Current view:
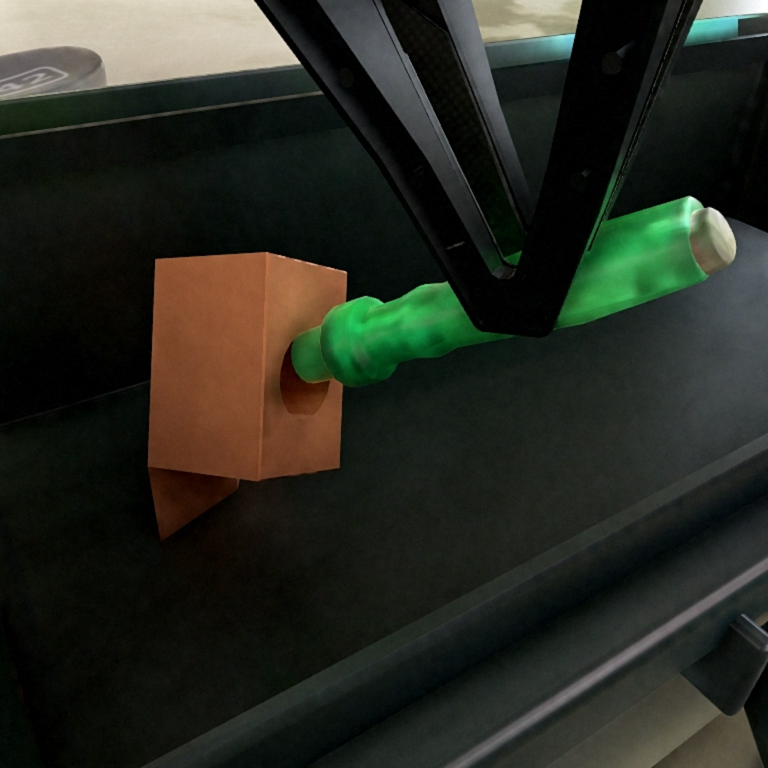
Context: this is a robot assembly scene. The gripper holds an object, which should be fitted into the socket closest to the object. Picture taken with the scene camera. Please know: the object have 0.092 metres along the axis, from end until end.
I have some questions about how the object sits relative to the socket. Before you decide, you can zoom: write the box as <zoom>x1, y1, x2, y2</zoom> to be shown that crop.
<zoom>200, 220, 510, 530</zoom>
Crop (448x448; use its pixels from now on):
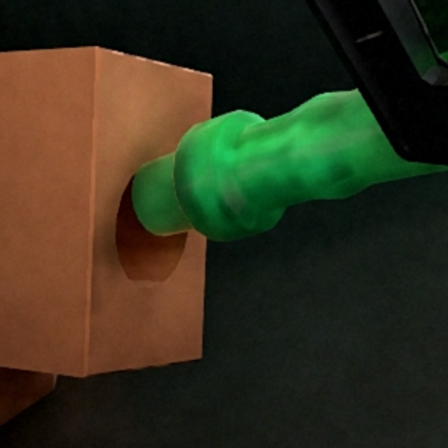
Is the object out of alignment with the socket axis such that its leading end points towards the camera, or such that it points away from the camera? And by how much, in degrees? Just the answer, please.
Away, 8 deg
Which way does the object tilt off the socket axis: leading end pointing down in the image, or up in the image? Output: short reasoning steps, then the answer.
Leading end at [155, 199]
30 mm back along its center line: [304, 151]
If it were straight, that would be at [323, 204]
The difference has a component of 50.9 px up in the image
At about 7.06 px/mm, that's 50.9 / 7.06 = 7.2 mm
Its back end leans asin(7.2 / 30) = 14° that way, so its leading end points down in the image
Answer: Down
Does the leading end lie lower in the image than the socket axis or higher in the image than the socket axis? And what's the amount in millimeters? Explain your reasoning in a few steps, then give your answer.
Leading end at [155, 199], socket at [154, 224]
Gap along the axis ≈ 1.5 mm
Pushed straight in, it lands at [147, 199]
Its miss has a component of 25.2 px up in the image
Scale that way ≈ 6.31 px/mm
Offset = 25.2 / 6.31 = 4.0 mm
Answer: Higher, 4.0 mm
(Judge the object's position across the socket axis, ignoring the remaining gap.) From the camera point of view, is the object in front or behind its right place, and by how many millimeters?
In front, 1.9 mm
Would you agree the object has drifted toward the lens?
Yes
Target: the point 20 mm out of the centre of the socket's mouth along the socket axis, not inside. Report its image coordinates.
[261, 229]
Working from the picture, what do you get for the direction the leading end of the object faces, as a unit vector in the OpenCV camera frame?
[-0.76, 0.20, 0.62]
